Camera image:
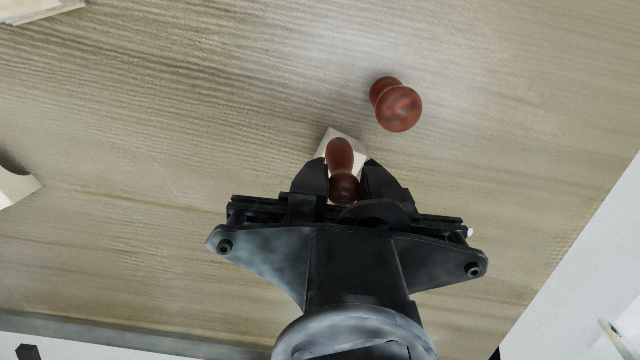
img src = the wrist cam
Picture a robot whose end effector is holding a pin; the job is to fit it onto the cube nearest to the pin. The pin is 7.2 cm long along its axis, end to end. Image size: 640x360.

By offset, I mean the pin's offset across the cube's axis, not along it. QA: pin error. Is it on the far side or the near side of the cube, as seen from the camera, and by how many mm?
Near side, 14 mm
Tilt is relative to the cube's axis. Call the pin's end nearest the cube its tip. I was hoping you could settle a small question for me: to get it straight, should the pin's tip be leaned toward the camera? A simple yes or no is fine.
Yes
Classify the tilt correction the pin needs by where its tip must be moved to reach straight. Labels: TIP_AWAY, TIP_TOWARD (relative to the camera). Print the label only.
TIP_TOWARD
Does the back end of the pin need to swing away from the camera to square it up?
Yes
